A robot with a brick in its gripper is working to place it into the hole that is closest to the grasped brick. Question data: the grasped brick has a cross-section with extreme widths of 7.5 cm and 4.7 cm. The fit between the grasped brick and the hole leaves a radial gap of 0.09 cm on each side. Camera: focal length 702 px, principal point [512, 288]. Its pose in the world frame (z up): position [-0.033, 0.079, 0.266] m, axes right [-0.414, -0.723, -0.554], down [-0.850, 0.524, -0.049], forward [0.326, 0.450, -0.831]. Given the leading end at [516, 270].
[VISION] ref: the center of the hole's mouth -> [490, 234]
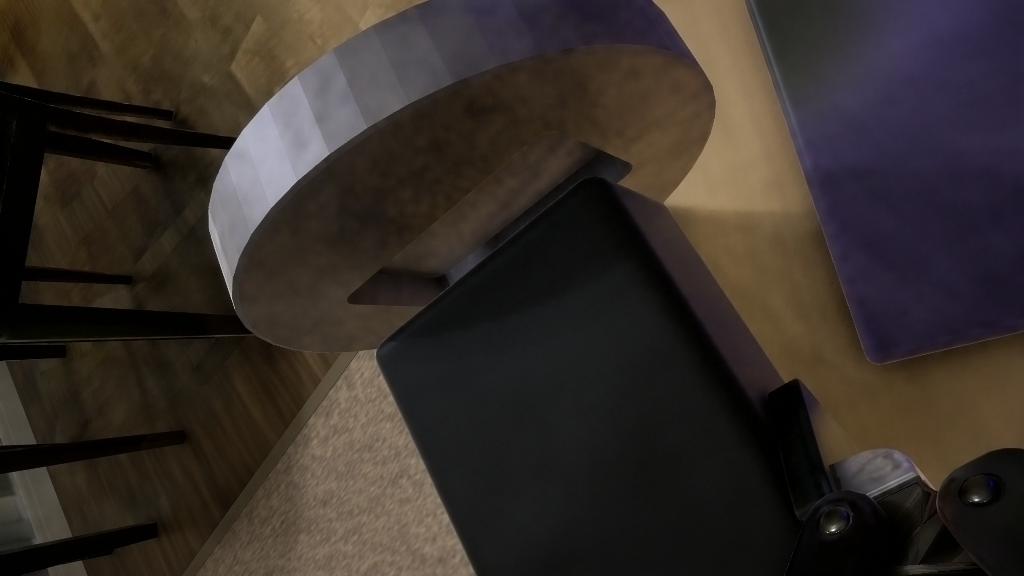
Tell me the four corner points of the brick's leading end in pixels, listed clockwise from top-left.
[368, 347], [587, 167], [657, 198], [467, 341]
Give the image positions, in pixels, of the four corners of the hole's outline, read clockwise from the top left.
[339, 304], [547, 126], [638, 166], [452, 307]
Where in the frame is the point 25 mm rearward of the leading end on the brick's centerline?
[563, 354]
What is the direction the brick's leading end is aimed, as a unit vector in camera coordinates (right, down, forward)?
[-0.46, -0.83, 0.31]
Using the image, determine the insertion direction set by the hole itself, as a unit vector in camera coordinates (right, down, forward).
[-0.41, -0.85, 0.33]
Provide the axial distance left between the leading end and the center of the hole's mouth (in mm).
15.7 mm
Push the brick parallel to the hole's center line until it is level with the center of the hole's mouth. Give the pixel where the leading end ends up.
[491, 220]
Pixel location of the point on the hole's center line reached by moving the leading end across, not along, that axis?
[514, 282]
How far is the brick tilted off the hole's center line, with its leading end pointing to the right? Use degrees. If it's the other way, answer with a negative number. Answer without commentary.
-3
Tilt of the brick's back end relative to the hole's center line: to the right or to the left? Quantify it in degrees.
Right, 3°
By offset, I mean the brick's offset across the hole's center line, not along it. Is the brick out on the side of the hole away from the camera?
No
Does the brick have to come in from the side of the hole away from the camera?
No
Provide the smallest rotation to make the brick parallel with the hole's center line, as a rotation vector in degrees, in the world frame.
[0, 2, -2]
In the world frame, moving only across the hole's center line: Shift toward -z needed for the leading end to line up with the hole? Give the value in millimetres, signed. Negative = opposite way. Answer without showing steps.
6.0
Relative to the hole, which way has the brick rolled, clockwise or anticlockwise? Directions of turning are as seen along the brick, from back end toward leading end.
Clockwise
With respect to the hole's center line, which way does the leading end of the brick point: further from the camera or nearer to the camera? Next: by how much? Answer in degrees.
Nearer, 1°
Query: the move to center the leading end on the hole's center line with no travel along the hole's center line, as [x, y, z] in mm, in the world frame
[0.0, 5.3, -6.0]
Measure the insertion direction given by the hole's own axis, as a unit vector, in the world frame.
[1.00, 0.00, 0.00]
